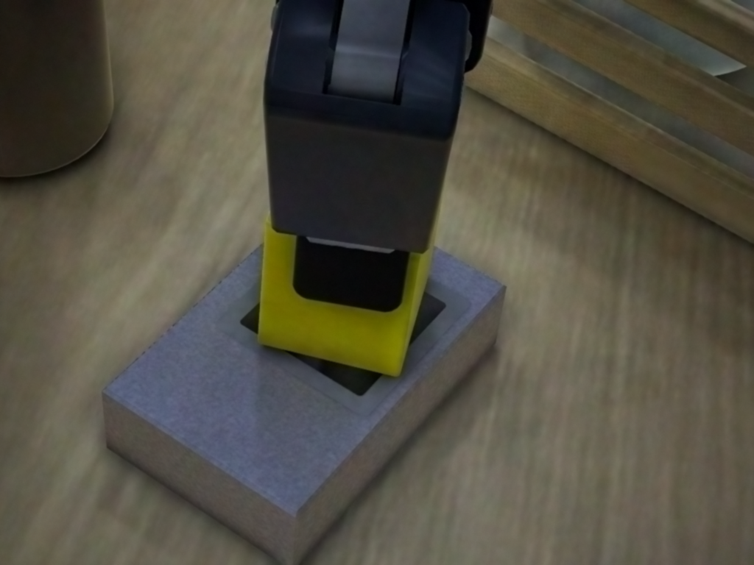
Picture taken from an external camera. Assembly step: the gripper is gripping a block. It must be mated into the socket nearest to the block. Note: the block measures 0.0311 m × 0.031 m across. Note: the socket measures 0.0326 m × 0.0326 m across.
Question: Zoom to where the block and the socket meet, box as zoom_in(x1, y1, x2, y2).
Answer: zoom_in(130, 50, 570, 490)
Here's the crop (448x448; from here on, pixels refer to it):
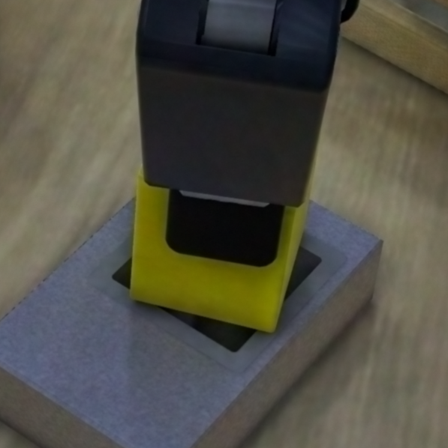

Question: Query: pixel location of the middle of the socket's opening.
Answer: [217, 268]

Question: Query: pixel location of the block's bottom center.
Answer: [218, 261]

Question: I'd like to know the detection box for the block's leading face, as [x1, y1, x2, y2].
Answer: [128, 193, 304, 333]

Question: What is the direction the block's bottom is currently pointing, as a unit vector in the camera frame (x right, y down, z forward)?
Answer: [-0.10, 0.66, 0.75]

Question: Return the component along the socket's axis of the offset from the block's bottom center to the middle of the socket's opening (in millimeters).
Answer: 1.5 mm

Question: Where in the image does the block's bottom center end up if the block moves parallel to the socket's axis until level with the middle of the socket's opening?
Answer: [218, 265]

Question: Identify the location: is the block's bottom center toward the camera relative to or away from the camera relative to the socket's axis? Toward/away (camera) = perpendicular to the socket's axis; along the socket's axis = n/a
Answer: away

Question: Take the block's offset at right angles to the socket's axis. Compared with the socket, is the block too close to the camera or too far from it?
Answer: Too far

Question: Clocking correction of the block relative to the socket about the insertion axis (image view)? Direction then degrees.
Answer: CW 22 deg

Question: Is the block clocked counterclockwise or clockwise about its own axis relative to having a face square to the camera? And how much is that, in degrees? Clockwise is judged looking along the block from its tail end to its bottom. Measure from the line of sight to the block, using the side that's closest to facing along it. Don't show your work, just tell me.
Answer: clockwise, 8°
